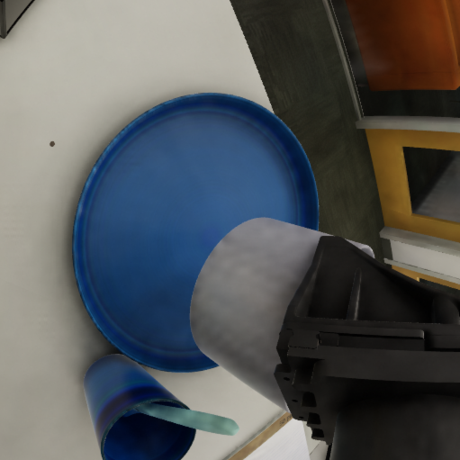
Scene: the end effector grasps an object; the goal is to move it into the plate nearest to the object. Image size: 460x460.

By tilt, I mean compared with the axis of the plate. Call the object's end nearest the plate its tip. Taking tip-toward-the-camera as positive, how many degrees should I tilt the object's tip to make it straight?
-15 degrees

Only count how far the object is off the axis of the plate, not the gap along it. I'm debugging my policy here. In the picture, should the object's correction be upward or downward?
Upward

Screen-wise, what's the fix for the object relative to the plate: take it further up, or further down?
Take it further up on the screen.

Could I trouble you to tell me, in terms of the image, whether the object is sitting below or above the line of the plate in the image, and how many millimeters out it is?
Below, 27.8 mm
